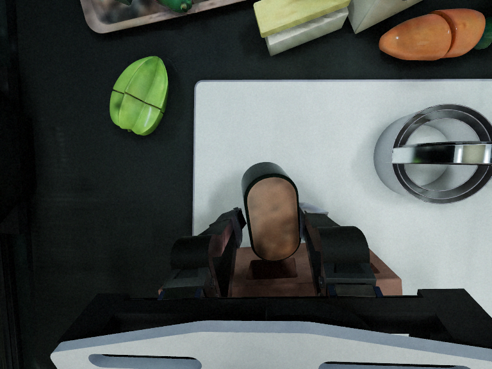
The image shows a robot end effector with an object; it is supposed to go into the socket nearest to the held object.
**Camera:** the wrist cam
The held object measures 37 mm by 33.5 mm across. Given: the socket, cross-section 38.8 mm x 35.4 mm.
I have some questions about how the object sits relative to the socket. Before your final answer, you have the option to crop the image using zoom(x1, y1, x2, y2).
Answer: zoom(180, 140, 350, 310)
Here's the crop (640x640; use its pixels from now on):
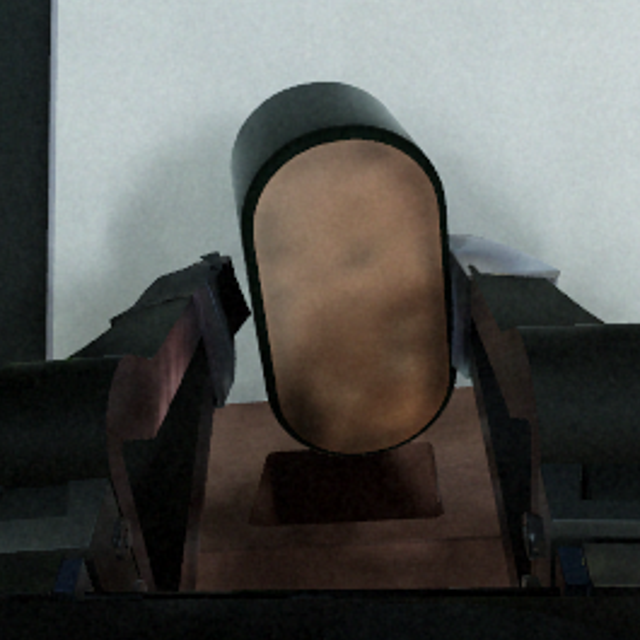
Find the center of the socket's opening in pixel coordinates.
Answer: (346, 481)
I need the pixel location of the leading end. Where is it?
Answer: (355, 408)
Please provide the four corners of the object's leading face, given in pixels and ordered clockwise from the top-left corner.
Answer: (308, 370), (374, 359), (411, 452), (333, 465)
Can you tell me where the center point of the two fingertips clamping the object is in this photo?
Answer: (334, 263)
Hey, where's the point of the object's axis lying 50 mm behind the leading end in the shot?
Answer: (330, 194)
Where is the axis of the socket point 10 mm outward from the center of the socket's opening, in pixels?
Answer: (341, 436)
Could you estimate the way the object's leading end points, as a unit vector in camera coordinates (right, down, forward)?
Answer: [0.14, 0.93, 0.35]
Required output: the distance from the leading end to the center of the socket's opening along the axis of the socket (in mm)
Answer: 16.0 mm
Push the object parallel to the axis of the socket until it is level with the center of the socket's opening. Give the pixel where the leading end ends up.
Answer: (363, 479)
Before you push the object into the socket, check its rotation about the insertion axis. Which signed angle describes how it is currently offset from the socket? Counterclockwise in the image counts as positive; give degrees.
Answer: +11°
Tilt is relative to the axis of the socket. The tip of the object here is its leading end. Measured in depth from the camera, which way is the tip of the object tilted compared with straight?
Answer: Away from the camera
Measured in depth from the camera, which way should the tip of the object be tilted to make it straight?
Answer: Toward the camera
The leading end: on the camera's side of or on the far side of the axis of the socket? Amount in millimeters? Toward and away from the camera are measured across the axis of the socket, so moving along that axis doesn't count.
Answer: 0.0 mm
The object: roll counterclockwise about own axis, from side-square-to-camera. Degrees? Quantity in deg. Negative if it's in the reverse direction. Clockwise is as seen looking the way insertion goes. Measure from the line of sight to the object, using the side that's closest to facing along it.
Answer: +7
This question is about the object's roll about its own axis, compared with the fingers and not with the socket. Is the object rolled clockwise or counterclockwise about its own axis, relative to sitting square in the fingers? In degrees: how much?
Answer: Counterclockwise, 11°
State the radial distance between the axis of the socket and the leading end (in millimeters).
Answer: 3.7 mm
